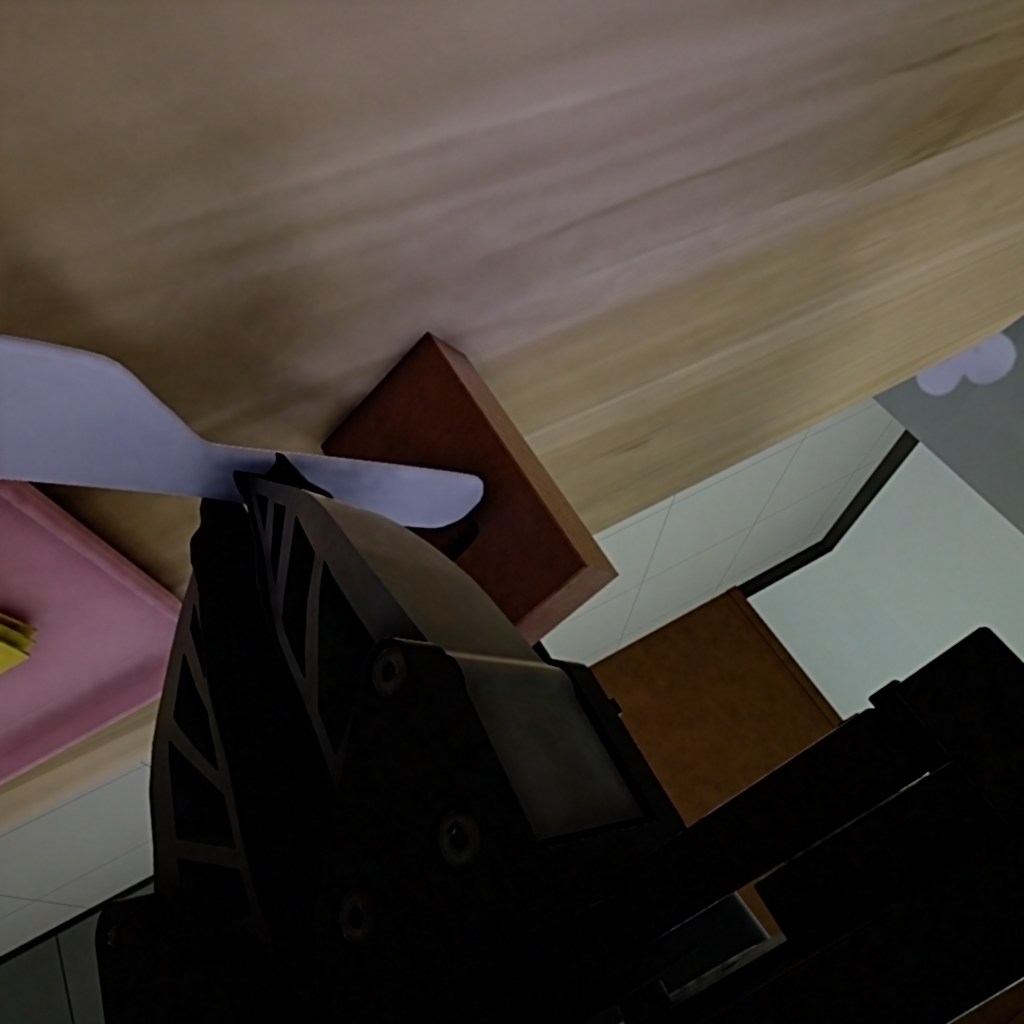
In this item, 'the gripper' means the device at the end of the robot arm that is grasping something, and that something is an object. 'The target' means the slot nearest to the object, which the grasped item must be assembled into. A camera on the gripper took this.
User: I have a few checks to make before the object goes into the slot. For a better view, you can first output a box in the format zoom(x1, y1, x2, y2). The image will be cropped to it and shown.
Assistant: zoom(230, 290, 630, 690)
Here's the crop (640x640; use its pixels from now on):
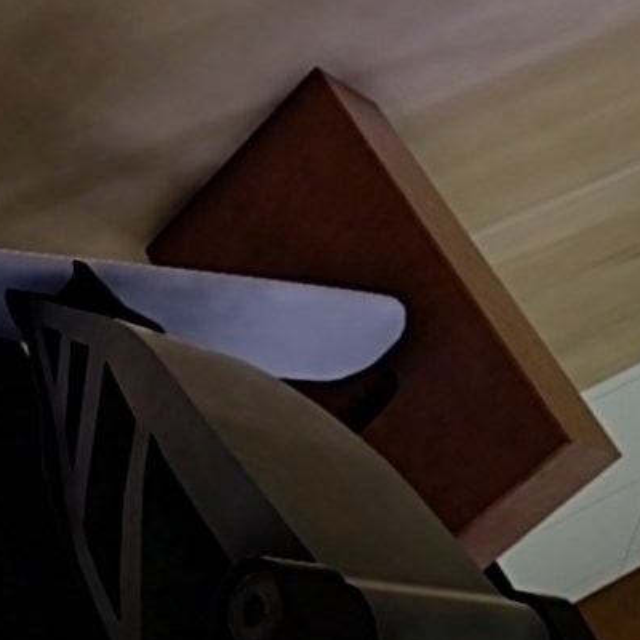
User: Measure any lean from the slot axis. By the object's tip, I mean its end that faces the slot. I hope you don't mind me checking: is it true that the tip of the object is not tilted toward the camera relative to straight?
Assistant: Yes
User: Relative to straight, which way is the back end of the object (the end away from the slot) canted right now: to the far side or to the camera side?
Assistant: Camera side
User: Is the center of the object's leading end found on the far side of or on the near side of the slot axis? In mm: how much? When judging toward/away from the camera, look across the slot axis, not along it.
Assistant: Near side, 4.9 mm
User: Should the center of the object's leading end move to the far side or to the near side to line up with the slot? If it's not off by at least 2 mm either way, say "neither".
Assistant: Far side
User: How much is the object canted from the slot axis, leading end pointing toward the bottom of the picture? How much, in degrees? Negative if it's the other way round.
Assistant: -5
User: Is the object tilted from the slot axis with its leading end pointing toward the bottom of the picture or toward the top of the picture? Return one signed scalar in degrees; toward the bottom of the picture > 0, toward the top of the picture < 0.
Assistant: -5
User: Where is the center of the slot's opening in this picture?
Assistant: [349, 419]
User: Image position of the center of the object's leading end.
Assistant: [384, 347]
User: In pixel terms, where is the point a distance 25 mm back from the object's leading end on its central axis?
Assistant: [296, 333]
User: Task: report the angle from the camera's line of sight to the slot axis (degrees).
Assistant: 37 deg
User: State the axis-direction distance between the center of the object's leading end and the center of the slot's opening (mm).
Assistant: 2.3 mm
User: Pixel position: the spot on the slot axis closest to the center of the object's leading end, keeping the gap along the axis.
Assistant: [341, 417]
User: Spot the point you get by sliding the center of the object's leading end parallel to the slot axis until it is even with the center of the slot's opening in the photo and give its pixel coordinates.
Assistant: [391, 349]
